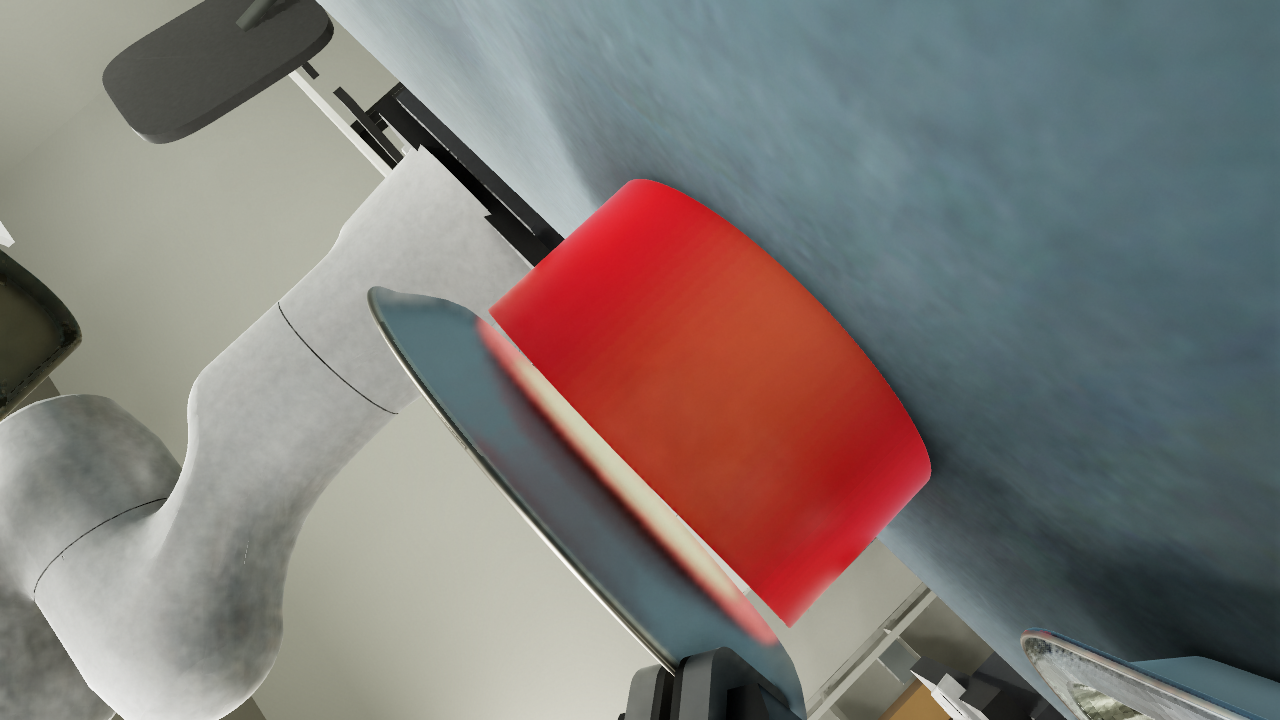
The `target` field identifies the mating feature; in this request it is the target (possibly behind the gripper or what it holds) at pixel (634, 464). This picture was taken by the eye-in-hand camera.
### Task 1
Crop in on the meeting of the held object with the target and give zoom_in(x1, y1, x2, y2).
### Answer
zoom_in(370, 110, 980, 720)
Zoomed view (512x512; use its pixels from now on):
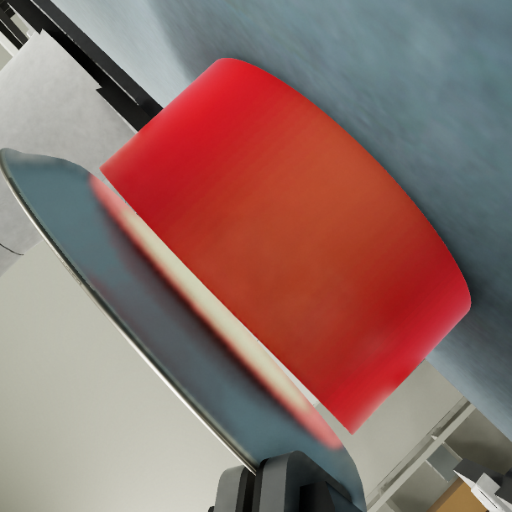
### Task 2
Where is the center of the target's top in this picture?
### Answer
[222, 297]
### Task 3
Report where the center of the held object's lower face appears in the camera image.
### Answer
[217, 307]
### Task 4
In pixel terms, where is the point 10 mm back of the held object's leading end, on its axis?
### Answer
[190, 332]
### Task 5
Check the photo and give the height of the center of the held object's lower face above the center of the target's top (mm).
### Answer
2.7 mm
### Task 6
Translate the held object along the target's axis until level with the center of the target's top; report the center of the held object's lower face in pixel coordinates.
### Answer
[224, 300]
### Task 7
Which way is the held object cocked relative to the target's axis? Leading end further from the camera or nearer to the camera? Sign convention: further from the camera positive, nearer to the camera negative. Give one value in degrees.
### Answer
-1
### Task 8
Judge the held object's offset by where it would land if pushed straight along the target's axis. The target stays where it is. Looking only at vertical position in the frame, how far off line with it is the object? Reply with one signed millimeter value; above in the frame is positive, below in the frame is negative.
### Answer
-1.0 mm
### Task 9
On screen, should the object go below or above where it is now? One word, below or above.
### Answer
above
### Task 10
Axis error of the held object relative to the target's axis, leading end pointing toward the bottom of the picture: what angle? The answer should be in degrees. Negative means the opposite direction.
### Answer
1
